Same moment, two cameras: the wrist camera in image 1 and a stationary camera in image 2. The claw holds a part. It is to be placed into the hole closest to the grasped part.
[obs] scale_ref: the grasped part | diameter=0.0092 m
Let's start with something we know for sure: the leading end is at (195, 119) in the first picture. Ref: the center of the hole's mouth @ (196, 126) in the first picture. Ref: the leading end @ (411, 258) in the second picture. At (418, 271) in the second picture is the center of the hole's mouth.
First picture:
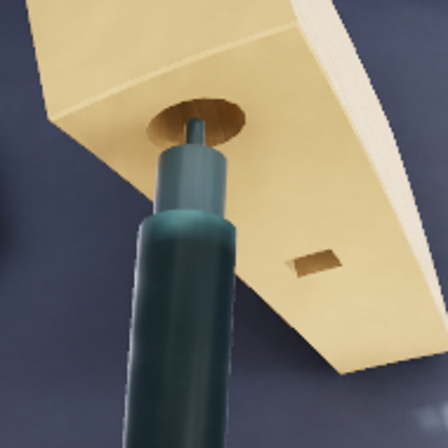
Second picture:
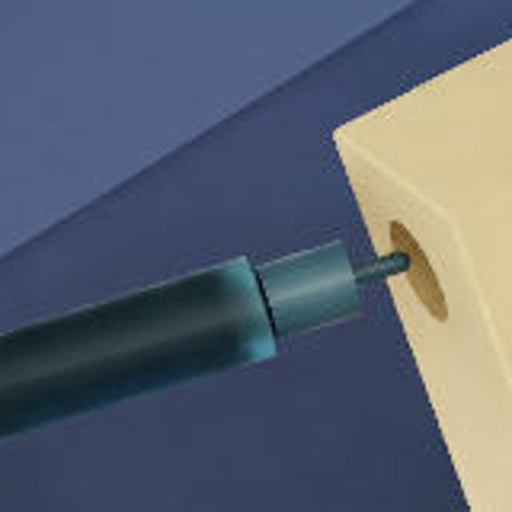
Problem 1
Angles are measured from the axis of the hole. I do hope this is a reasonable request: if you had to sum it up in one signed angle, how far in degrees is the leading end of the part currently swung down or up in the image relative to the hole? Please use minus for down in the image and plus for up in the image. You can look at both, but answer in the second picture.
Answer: -10°
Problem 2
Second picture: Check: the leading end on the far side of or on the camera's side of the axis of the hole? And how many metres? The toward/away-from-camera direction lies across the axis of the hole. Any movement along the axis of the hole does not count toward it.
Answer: Camera's side, 0.0014 m
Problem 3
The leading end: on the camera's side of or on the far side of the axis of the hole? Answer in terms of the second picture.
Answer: Camera's side
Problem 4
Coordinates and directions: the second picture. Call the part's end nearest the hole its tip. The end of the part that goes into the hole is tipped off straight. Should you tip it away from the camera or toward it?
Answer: away
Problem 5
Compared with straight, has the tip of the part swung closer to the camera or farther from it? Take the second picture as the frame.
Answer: closer
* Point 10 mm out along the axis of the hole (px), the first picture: (215, 201)
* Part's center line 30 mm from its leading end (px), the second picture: (84, 360)
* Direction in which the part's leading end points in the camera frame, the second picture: [0.95, -0.30, 0.10]
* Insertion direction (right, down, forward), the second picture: [0.85, -0.45, 0.26]
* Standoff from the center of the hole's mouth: 0.0004 m
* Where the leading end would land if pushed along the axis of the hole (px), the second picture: (415, 256)
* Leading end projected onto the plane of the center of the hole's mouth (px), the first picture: (195, 116)
